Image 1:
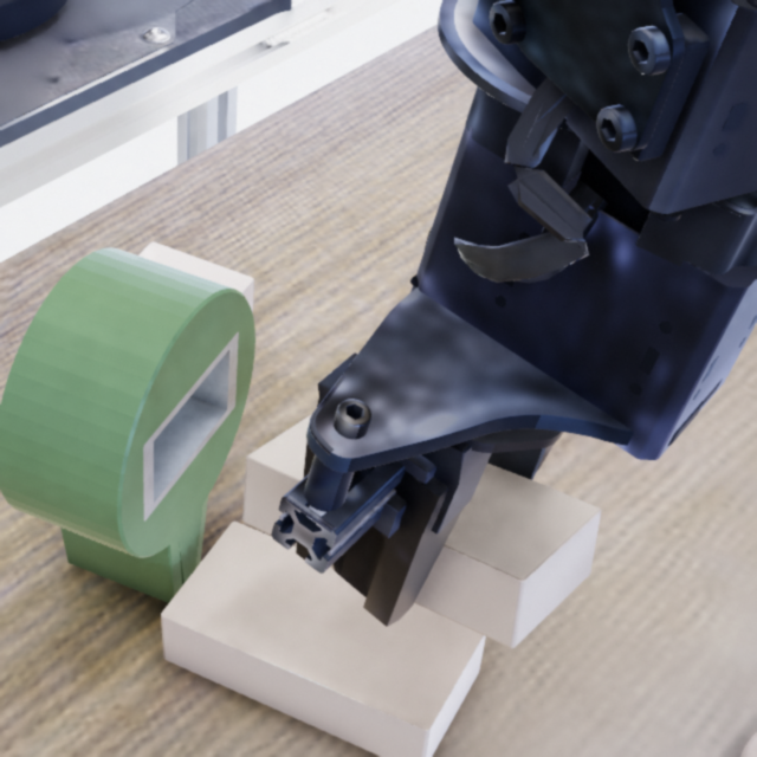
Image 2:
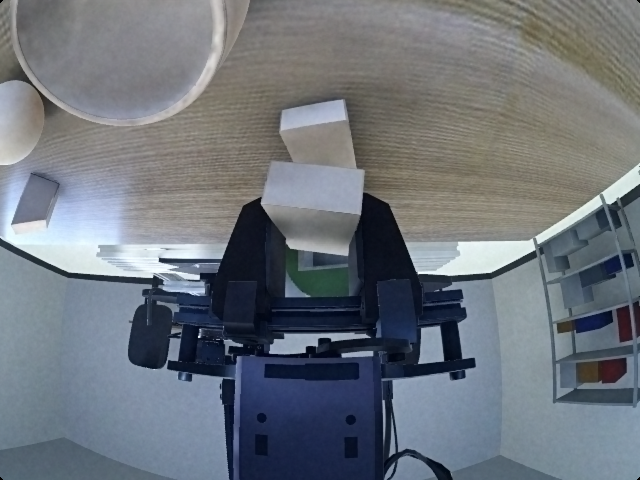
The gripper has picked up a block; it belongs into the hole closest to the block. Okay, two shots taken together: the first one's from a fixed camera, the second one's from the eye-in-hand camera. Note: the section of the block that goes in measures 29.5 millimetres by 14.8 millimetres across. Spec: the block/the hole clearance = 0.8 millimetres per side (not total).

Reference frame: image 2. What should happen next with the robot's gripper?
Tilt the block's tail end 11° to the left and 7° toward the top of the picture, pivoting on its leading end. Twist it 10° anticlockwise, as seen from its tail end. Then slide it straight in.
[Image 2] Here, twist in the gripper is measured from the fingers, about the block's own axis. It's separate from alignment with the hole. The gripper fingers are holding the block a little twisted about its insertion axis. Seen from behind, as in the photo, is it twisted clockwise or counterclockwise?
Clockwise
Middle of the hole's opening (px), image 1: (192, 424)
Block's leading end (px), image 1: (289, 458)
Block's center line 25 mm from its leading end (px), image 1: (396, 505)
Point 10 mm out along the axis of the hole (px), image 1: (237, 441)
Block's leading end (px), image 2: (321, 238)
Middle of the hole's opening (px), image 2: (330, 251)
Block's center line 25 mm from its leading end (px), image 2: (318, 222)
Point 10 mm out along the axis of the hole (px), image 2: (326, 245)
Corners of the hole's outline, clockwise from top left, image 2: (304, 240), (356, 234), (358, 262), (304, 267)
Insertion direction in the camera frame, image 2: [0.24, 0.35, 0.91]
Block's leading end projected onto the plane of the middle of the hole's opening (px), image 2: (329, 251)
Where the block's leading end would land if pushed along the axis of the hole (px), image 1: (193, 423)
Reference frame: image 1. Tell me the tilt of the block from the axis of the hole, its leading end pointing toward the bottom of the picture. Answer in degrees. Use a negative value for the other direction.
-3
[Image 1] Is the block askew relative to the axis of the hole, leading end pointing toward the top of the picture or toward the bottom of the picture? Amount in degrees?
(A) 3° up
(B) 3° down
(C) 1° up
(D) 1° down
A
